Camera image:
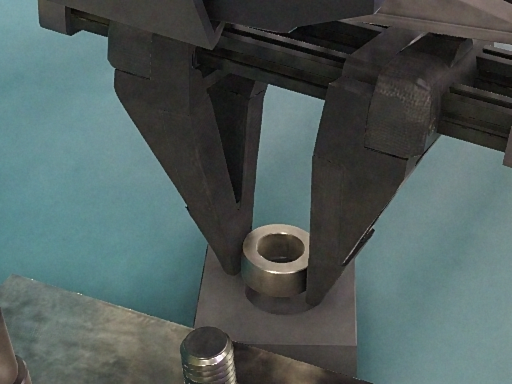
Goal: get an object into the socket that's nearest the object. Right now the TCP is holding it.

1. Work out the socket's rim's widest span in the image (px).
84 px

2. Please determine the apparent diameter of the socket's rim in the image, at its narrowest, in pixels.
57 px

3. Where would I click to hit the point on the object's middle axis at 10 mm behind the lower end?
[280, 248]

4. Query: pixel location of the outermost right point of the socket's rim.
[328, 283]

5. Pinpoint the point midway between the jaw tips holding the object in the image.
[278, 271]

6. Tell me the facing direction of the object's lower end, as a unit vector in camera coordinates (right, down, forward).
[-0.03, 0.81, 0.59]

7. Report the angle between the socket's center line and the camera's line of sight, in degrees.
48°

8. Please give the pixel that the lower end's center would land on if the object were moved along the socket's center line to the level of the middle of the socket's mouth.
[279, 284]

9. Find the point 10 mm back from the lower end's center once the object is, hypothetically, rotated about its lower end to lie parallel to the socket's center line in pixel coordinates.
[277, 248]

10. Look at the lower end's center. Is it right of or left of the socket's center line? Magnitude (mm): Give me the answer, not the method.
Left, 2 mm

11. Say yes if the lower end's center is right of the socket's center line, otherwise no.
No

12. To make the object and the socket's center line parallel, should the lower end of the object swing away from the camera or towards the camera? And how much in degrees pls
0°

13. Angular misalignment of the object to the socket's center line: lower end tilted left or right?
Left

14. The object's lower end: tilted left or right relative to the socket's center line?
Left
